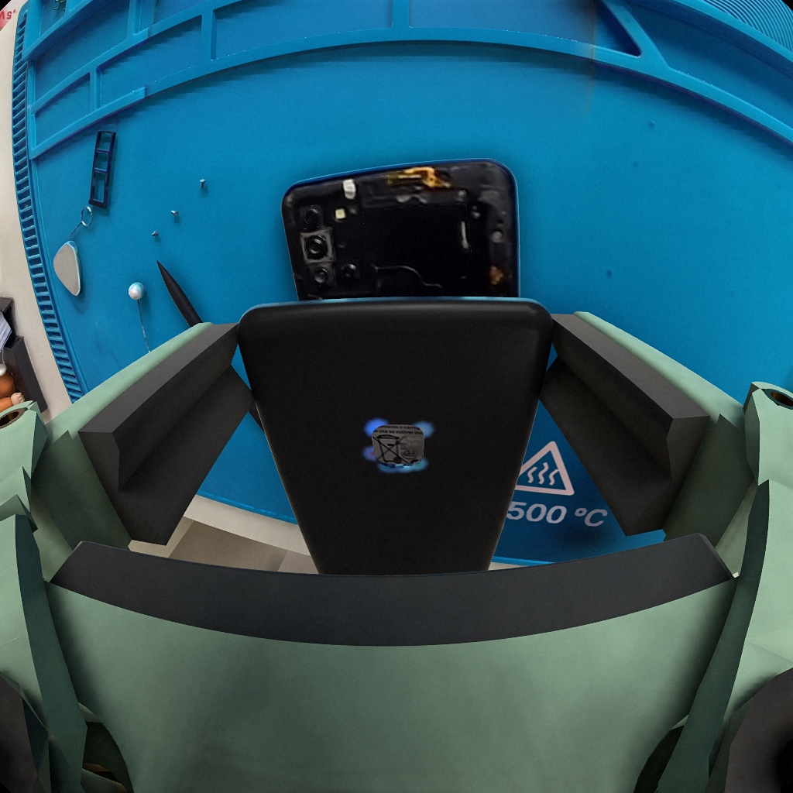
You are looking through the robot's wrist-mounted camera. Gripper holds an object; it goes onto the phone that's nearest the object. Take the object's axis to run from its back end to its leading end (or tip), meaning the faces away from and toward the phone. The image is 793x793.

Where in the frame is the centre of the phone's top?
(411, 401)
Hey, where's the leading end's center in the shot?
(401, 522)
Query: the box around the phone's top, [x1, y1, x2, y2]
[279, 162, 507, 541]
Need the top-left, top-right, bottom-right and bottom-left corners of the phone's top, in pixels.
(279, 189), (507, 162), (496, 541), (357, 529)
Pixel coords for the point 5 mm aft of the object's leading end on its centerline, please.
(401, 534)
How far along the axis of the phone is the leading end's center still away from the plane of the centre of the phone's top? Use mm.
33 mm
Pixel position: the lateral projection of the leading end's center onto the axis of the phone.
(390, 461)
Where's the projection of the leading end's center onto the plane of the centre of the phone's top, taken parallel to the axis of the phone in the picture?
(418, 460)
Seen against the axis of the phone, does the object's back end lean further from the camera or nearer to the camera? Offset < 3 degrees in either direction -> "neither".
neither
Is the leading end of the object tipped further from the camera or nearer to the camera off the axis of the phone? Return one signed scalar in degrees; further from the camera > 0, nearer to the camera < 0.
-1
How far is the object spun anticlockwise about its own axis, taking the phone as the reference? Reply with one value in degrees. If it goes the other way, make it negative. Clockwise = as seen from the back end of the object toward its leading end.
-5
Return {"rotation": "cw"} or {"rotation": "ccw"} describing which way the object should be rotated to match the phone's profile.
{"rotation": "ccw"}
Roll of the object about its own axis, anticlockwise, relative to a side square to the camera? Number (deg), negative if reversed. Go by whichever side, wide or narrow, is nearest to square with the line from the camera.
1
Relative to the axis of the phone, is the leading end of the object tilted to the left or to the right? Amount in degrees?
13 degrees left
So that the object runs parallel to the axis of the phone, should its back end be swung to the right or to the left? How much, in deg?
13 degrees left
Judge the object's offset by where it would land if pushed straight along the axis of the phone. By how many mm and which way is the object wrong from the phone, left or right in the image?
9 mm right
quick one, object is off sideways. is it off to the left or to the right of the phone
to the right
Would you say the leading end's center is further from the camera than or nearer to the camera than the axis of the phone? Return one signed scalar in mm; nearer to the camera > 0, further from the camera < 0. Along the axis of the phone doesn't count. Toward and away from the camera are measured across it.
-27
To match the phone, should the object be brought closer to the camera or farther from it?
Closer
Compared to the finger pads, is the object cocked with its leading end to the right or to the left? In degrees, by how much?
1 degree right
